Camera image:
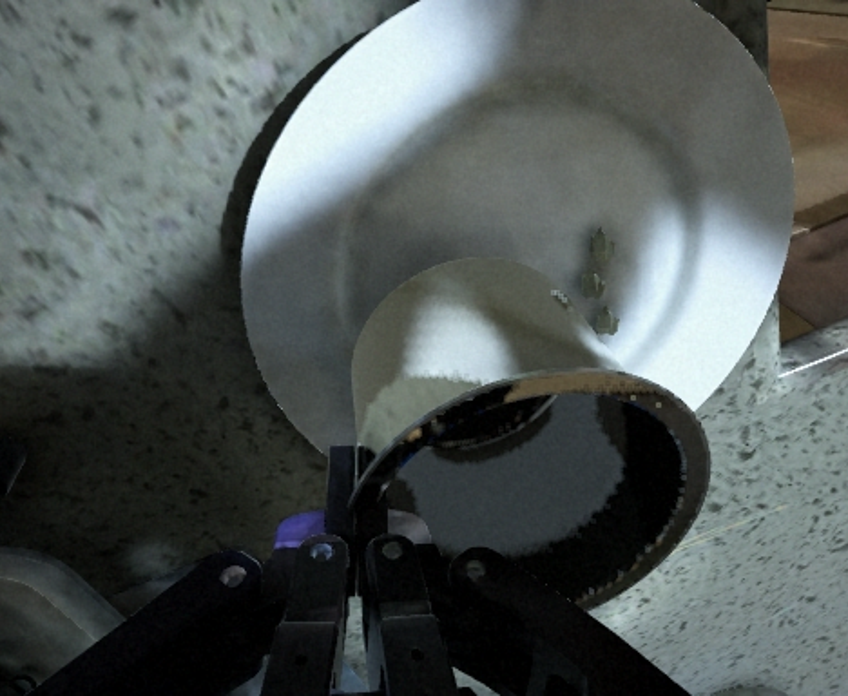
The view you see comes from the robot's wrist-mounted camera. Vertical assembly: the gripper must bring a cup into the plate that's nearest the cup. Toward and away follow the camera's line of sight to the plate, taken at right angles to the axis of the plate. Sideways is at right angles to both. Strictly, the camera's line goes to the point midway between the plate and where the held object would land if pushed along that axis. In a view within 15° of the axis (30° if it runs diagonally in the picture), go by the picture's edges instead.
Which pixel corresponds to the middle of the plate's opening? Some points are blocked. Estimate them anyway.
(530, 299)

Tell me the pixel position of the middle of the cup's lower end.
(465, 358)

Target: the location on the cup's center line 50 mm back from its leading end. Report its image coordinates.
(502, 445)

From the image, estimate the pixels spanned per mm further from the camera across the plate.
2.1

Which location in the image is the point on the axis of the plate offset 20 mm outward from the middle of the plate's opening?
(548, 323)

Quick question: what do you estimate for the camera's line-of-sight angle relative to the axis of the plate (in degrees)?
33°

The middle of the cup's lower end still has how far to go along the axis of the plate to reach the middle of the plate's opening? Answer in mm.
17.2 mm

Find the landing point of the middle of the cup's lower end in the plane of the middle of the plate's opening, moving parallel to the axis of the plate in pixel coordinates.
(455, 336)

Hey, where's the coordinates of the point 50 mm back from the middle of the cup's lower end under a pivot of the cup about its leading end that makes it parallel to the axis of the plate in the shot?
(502, 442)

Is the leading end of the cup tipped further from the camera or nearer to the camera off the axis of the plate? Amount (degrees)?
nearer, 1°
